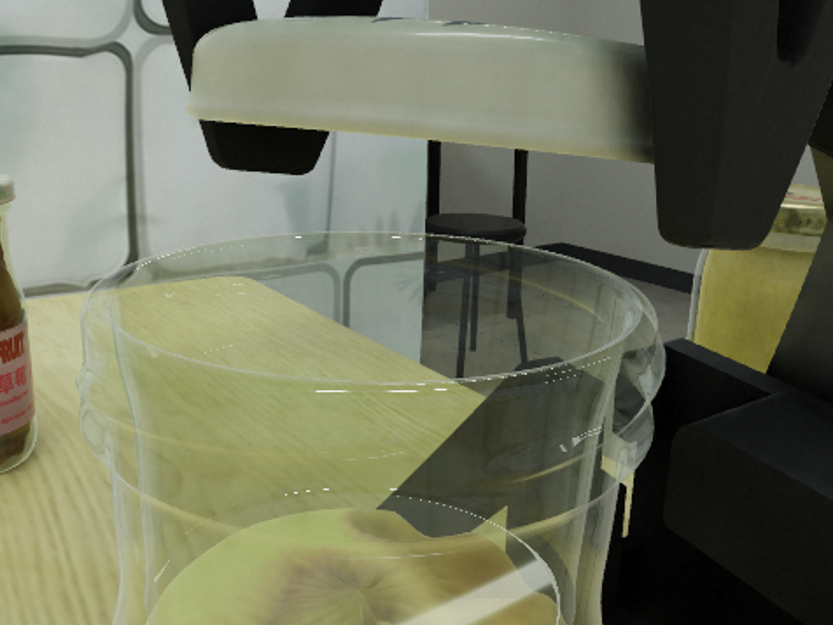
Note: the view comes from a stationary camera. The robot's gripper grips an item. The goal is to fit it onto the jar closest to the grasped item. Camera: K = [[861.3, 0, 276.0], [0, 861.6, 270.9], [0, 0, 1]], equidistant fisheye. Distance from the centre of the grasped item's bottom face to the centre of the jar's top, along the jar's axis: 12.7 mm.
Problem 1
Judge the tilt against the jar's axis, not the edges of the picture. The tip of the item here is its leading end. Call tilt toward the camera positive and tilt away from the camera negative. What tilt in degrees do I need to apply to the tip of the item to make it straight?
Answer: -4°
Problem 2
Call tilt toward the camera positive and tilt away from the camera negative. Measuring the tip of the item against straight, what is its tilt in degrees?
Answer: +4°
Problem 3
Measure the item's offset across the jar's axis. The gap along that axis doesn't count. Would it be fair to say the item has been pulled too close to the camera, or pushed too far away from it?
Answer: pushed
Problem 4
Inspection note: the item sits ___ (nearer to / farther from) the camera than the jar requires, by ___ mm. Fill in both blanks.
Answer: Farther from, 12 mm
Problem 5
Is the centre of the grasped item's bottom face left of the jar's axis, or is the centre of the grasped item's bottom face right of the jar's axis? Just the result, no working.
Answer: right
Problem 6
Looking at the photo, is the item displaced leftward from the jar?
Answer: No
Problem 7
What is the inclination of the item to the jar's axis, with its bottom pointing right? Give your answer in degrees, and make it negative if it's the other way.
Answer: -4
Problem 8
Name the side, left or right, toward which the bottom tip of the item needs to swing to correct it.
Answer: right
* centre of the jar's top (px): (370, 283)
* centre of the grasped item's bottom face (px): (473, 140)
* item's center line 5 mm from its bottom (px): (477, 92)
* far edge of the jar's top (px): (384, 230)
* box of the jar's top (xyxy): [82, 230, 653, 384]
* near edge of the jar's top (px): (341, 385)
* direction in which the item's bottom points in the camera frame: [-0.07, 0.98, 0.18]
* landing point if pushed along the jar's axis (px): (469, 259)
